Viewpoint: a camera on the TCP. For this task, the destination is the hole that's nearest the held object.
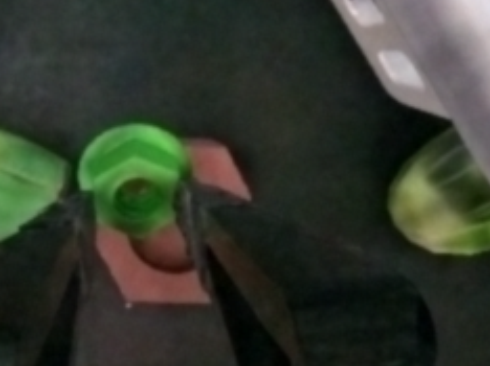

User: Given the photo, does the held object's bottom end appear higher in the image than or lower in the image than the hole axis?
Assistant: higher
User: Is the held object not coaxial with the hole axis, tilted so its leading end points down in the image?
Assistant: no
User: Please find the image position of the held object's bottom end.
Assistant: [135, 174]
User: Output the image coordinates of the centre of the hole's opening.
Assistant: [176, 225]
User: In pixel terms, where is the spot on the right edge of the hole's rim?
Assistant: [225, 224]
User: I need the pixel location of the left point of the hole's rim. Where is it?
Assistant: [126, 225]
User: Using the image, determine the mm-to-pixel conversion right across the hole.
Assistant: 2.9
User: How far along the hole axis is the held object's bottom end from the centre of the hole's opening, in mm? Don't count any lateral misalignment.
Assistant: Can't tell exactly when looking along the axis: roughly 20 to 40 mm. A look from the side would help.
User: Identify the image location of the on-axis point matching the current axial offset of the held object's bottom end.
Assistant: [183, 244]
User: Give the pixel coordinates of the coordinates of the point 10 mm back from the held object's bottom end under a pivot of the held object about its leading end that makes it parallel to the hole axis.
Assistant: [135, 180]
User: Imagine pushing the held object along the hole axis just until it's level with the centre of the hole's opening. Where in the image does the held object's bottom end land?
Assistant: [134, 164]
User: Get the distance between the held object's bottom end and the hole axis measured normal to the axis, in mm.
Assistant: 25.4 mm
